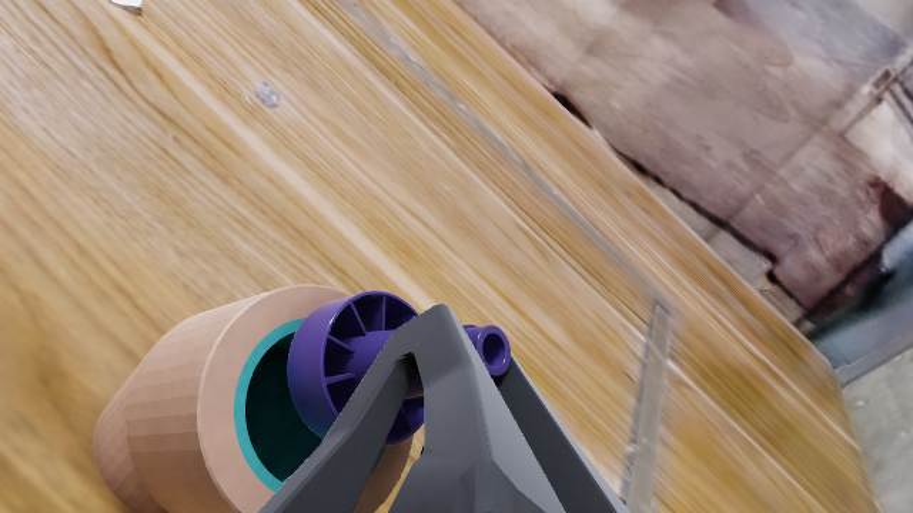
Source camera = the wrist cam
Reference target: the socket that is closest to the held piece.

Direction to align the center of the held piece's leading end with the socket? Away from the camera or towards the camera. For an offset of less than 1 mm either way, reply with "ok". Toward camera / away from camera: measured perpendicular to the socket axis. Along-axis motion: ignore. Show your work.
Leading end at x=342, y=372, socket at x=318, y=408
Gap along the axis ≈ 2.0 mm
Pushed straight in, it lands at x=337, y=373
Its miss has a component of 22.5 px away from the camera
Scale that way ≈ 3.48 px/mm
Offset = 22.5 / 3.48 = 6.5 mm
Final answer: towards
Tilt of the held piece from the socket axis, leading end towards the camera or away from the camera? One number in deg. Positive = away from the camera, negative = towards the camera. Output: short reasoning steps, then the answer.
If it were straight, the held piece would be seen about 34° from end-on
It's seen about 38° from end-on
Its back end leans 38 - 34 = 4° away from the camera, so its leading end points towards the camera
Final answer: -4
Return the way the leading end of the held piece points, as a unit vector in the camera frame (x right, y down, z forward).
[-0.72, 0.19, 0.67]
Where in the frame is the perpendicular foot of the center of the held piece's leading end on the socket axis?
x=323, y=407
